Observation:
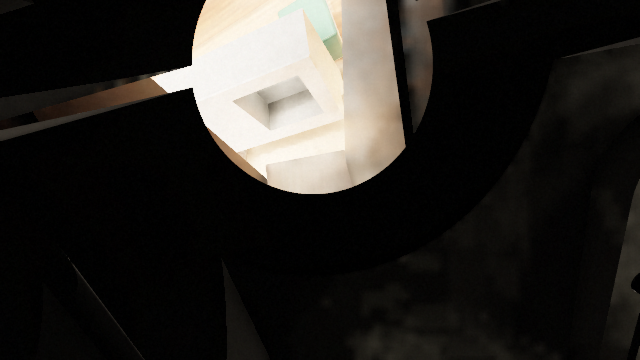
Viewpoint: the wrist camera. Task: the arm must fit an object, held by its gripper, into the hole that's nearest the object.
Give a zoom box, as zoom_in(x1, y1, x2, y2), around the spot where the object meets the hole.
zoom_in(180, 0, 410, 230)
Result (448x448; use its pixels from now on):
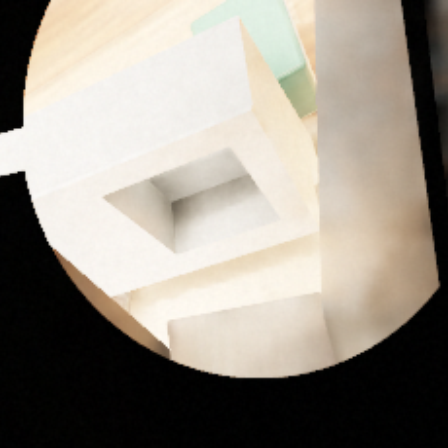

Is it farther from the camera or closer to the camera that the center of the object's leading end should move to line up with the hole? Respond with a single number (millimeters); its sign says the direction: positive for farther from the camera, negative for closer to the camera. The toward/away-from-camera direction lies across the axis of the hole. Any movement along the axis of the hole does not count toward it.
6

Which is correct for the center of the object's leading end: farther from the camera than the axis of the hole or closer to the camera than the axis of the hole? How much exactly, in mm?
closer, 6 mm

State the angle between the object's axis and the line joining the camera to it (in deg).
66.0 degrees

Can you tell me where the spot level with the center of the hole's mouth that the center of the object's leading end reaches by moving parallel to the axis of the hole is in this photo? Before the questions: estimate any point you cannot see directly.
(229, 191)

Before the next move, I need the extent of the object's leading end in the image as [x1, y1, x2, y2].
[164, 288, 320, 370]

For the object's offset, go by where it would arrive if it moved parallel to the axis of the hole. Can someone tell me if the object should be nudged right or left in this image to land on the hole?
It should be nudged left.

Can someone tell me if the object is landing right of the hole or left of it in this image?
It's landing right of it.

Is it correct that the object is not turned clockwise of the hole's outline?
No

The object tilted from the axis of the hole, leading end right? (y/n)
no

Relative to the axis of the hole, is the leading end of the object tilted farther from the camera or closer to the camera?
farther

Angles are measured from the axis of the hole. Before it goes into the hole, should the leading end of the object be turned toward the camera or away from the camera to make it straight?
toward

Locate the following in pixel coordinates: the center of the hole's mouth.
(198, 209)

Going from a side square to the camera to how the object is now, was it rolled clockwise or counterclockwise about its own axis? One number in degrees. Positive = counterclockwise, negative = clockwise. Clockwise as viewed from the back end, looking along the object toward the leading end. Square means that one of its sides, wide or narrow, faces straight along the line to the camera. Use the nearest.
-1.1

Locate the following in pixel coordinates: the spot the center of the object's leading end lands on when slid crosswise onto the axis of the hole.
(213, 347)

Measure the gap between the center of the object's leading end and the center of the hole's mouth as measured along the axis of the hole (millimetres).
36 mm

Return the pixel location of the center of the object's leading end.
(248, 334)
